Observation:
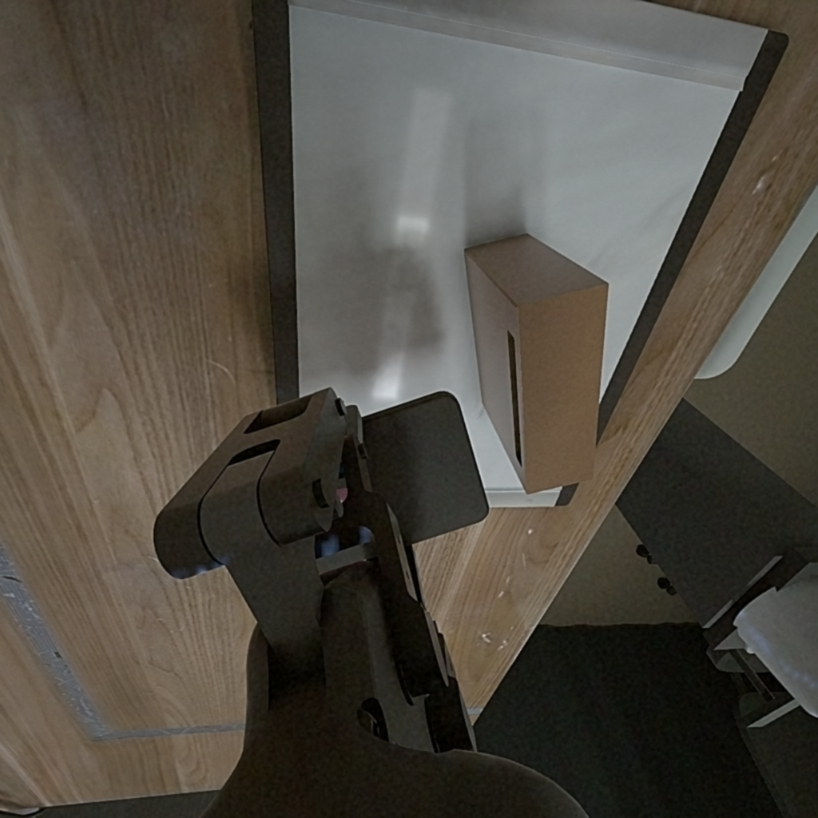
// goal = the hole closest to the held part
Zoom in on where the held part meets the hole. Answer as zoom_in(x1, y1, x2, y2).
zoom_in(250, 230, 630, 610)
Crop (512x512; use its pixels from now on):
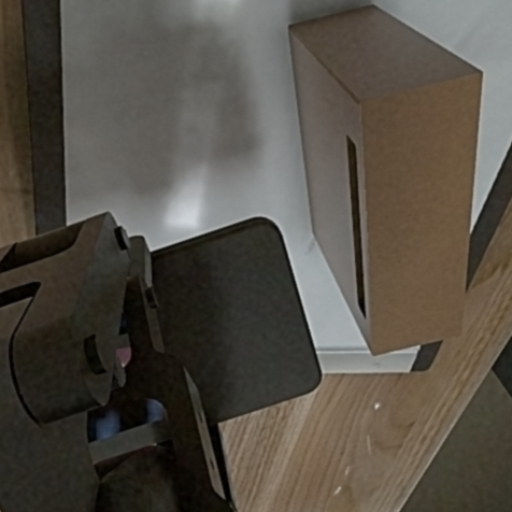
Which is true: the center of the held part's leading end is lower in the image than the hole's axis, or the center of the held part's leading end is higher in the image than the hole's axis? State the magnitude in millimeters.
16.7 mm lower
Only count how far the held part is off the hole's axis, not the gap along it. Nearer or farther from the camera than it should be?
farther
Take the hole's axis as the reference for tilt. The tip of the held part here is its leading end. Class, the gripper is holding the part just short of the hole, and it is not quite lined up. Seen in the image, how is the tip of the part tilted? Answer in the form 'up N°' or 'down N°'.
up 5°
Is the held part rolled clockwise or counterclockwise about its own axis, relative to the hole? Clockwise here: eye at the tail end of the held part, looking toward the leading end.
Counterclockwise
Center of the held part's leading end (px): (301, 303)
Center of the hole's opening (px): (357, 235)
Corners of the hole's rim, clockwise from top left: (346, 133), (355, 145), (366, 321), (358, 305)
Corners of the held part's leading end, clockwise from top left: (275, 217), (280, 224), (326, 382), (320, 370)
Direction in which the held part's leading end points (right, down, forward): [0.95, -0.32, -0.02]
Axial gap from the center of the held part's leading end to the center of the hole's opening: 21.5 mm
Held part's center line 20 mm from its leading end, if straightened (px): (240, 318)
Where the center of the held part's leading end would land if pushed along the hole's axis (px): (367, 288)
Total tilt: 5°
